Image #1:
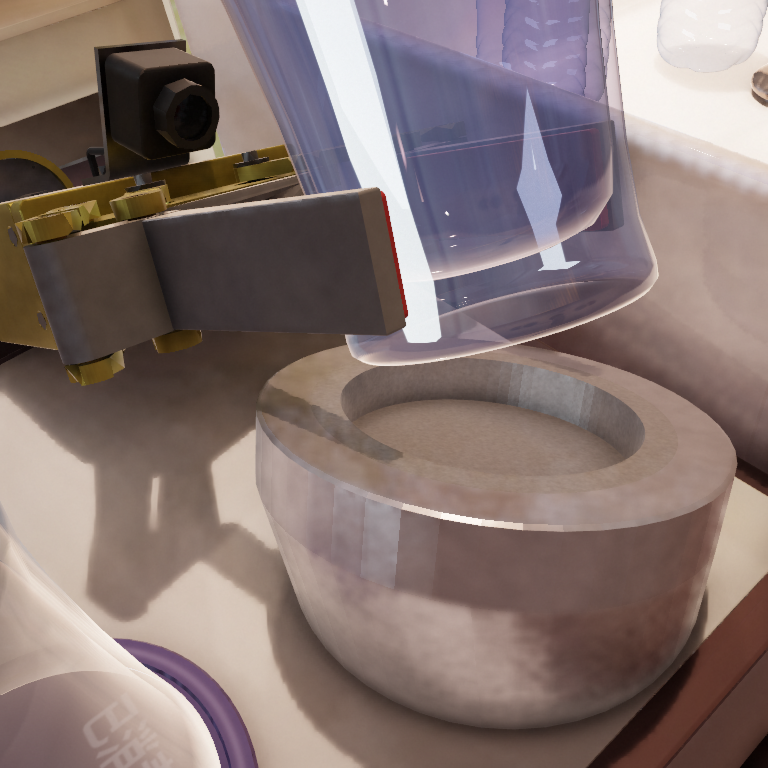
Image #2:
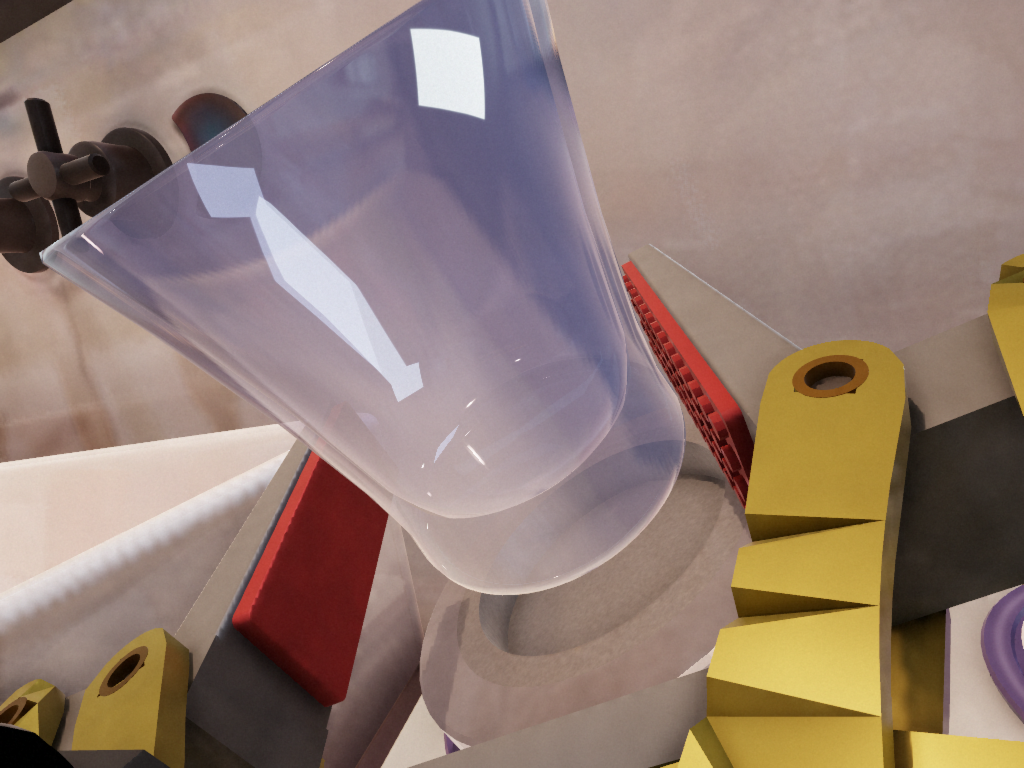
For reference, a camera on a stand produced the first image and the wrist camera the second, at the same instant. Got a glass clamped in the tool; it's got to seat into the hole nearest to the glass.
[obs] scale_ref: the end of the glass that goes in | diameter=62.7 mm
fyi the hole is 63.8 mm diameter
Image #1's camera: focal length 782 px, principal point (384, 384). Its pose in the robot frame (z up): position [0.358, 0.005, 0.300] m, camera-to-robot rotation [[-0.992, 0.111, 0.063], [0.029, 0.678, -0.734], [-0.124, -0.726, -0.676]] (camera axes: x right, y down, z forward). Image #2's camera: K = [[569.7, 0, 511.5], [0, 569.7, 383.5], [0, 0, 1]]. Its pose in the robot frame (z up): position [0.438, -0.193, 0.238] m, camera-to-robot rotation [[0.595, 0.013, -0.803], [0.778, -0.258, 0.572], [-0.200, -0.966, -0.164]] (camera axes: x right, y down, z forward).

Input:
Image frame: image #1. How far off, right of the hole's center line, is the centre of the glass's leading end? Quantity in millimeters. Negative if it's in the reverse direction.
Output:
0.0

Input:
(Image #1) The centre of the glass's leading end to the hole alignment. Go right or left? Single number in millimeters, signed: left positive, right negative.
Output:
0.0

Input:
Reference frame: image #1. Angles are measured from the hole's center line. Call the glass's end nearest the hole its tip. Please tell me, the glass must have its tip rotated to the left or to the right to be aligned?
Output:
To the left.

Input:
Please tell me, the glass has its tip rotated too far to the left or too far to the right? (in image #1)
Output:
Too far to the right.

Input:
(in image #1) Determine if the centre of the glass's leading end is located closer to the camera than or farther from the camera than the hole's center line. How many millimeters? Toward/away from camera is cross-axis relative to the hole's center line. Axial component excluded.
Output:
Closer, 0.9 mm

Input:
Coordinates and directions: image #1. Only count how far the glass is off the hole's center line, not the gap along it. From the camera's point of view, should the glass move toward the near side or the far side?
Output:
Toward the far side.

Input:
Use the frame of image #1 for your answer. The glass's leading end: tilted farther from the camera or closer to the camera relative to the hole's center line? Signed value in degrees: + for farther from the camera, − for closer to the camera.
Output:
-4

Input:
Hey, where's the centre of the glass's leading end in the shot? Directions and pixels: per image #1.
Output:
(501, 318)

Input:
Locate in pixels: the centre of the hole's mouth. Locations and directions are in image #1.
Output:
(490, 406)

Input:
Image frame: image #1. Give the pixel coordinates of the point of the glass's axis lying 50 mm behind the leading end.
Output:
(437, 67)

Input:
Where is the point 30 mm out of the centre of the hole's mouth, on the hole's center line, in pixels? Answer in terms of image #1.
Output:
(507, 267)

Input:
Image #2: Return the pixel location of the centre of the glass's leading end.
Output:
(544, 464)

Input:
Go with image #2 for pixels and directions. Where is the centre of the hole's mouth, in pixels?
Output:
(592, 532)

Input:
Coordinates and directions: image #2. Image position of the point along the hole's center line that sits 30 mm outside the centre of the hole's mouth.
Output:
(514, 431)

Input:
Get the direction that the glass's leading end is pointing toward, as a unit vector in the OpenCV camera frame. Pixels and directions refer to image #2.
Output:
[0.46, 0.70, 0.55]

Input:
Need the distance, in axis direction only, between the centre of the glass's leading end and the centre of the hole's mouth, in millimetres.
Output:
19.6 mm

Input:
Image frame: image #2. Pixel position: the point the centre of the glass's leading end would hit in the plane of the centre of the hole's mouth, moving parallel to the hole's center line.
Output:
(594, 530)

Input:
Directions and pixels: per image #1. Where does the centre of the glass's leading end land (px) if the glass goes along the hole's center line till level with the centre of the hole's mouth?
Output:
(490, 407)
